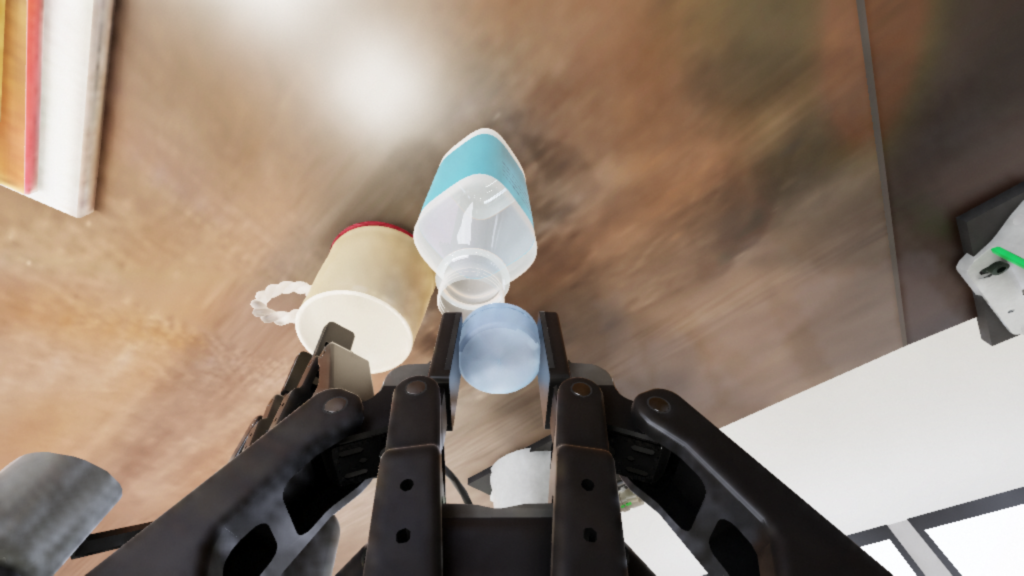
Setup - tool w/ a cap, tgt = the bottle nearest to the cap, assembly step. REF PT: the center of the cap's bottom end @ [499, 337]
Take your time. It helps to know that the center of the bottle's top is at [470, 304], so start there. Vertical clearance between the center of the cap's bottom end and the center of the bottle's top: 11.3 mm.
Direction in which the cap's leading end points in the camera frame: [-0.04, -0.40, 0.92]

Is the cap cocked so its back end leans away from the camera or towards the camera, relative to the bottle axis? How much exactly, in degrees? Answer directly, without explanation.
Towards, 12 deg

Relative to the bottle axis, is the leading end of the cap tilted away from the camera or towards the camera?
Away
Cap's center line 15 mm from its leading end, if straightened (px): [499, 367]
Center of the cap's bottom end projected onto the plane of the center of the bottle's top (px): [499, 318]
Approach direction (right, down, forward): [-0.03, -0.59, 0.81]
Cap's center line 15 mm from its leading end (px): [499, 360]

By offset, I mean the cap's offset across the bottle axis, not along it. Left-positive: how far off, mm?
-11.8 mm

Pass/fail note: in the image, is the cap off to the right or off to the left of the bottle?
Off to the right

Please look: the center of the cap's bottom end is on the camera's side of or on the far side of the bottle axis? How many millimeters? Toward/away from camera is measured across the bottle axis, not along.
Far side, 7.0 mm

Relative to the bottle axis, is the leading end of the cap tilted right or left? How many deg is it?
Right, 1 deg
